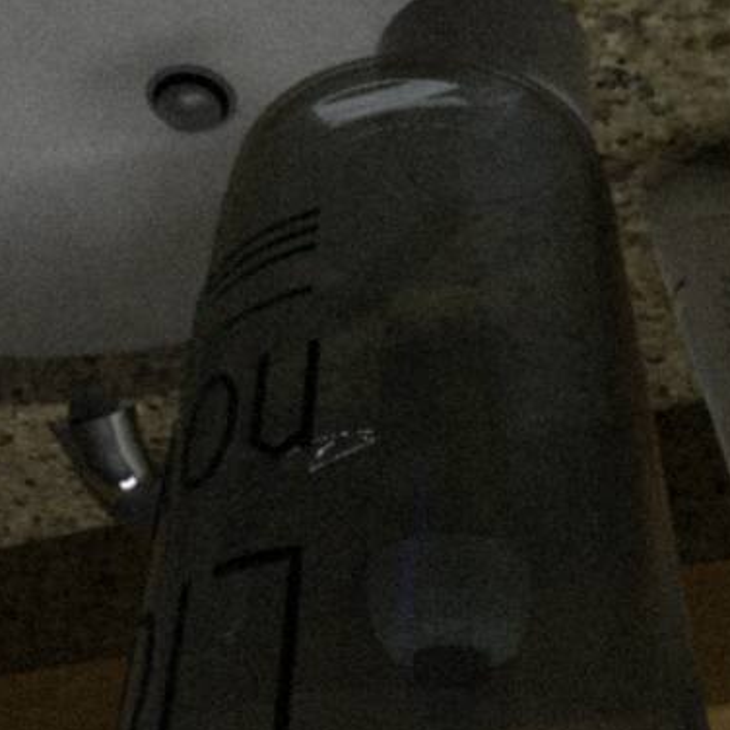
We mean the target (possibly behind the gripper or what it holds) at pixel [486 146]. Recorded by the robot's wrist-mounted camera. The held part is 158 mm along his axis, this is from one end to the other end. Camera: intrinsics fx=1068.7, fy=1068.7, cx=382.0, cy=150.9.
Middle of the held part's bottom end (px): (417, 185)
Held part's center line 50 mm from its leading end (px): (416, 497)
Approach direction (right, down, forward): [0.03, -0.72, 0.70]
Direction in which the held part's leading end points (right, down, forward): [0.03, -0.71, 0.70]
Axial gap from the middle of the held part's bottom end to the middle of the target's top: 10.8 mm
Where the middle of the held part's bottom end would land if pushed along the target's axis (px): (417, 134)
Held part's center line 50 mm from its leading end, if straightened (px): (416, 499)

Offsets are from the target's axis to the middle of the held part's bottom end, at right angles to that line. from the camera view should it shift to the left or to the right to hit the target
to the right

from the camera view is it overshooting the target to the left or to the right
to the left

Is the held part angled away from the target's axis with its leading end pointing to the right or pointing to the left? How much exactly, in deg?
Left, 0.1°

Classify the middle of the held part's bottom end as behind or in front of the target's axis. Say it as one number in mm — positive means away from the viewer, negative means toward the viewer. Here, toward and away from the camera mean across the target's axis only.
-3.0

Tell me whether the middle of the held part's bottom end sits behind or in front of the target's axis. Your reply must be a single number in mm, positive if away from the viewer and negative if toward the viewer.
-3.0
